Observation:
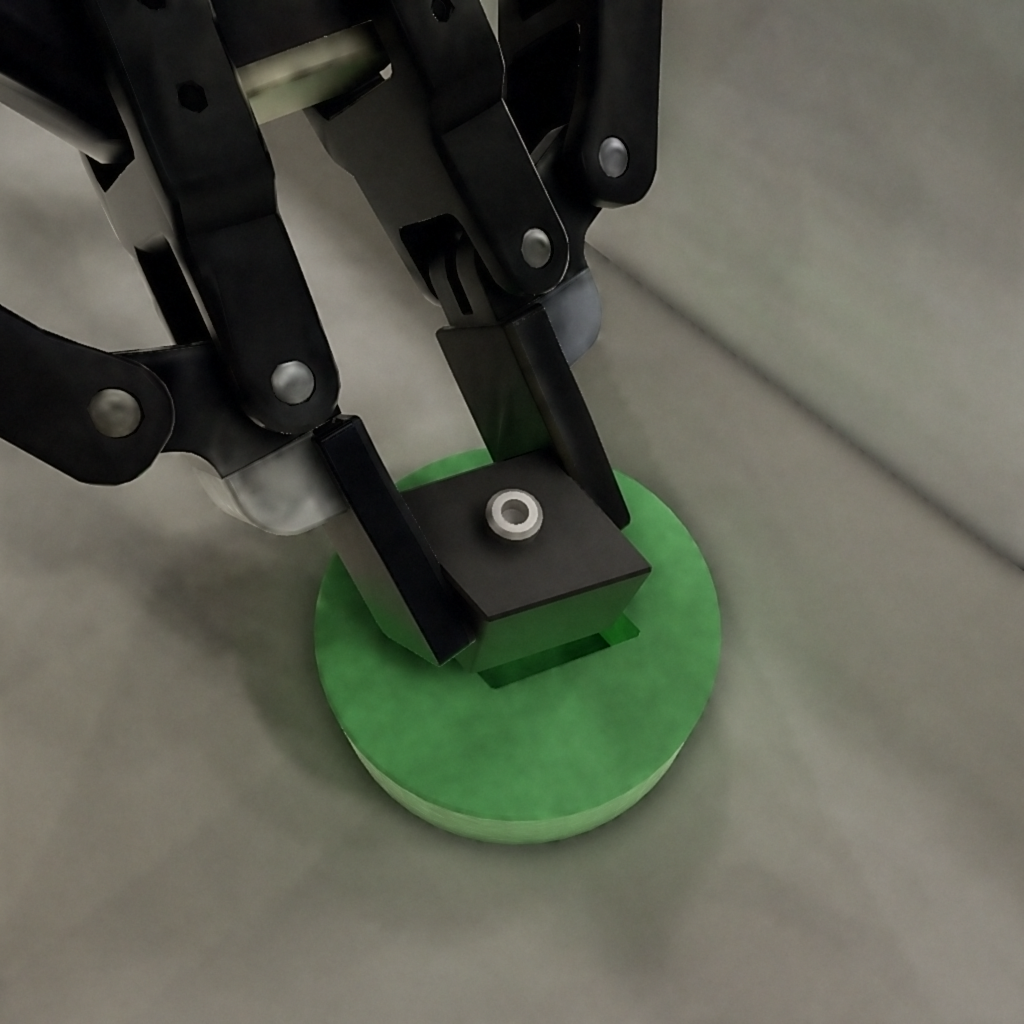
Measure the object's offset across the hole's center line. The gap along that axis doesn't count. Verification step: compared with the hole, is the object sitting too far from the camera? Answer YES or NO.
NO
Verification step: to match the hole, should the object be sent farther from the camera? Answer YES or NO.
YES
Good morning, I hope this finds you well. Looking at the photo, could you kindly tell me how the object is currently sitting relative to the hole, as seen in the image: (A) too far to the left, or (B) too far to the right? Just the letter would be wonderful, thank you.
A
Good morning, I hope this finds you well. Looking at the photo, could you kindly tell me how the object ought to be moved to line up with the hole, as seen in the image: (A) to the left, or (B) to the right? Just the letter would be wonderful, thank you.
B
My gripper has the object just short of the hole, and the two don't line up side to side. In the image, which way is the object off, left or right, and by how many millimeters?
Left, 3.7 mm
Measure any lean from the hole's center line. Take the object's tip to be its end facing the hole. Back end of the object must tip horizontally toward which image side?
Left
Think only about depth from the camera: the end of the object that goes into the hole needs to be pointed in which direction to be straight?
Toward the camera
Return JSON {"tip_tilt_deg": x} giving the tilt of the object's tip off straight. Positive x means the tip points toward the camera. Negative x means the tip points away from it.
{"tip_tilt_deg": -4}
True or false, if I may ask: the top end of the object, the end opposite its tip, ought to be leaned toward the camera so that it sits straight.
False
